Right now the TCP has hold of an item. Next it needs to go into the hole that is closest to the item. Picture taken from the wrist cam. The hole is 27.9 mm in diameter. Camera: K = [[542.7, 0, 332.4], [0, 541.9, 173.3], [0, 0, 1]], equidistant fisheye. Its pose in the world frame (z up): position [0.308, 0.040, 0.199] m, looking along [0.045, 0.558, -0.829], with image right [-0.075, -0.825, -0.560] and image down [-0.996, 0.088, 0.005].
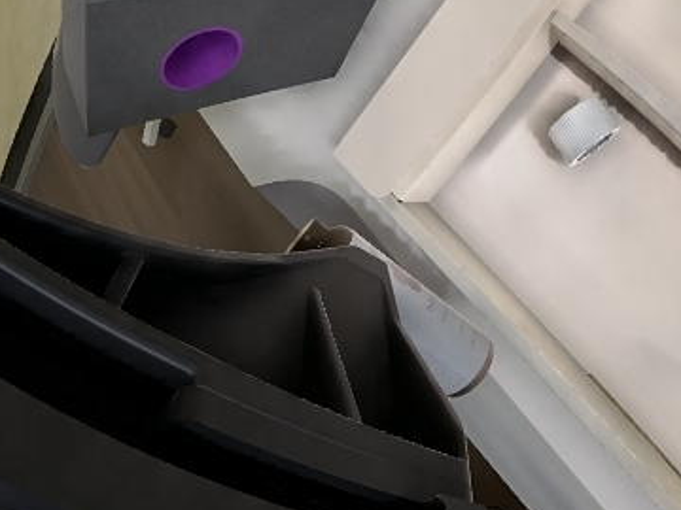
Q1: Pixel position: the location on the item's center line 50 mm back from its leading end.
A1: [425, 336]
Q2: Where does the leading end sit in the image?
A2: [298, 239]
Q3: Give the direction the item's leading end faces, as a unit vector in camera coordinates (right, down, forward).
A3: [-0.77, -0.63, -0.10]
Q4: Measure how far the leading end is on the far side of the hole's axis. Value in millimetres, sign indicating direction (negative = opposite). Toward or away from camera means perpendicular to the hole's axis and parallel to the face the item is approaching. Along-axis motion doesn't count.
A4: 0
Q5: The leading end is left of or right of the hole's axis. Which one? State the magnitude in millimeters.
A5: 0 mm
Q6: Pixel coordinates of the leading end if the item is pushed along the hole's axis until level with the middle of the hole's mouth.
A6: [202, 59]
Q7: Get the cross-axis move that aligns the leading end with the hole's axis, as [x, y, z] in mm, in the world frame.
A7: [-0.1, 0.1, 0.1]
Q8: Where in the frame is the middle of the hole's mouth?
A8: [202, 60]
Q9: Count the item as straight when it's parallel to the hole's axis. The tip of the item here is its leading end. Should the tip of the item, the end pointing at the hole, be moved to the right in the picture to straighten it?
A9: Yes
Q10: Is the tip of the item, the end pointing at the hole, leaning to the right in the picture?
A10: No
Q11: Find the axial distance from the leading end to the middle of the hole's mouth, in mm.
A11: 72 mm
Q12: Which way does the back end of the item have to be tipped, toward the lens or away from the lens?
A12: Toward the lens
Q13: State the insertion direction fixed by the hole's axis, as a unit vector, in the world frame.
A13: [0.86, 0.51, 0.00]
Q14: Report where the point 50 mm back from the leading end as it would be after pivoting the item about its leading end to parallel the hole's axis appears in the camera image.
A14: [384, 391]
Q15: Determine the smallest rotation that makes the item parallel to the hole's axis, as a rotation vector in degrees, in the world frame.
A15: [-16, 27, -7]
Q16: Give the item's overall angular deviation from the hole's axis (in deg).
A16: 31.6°
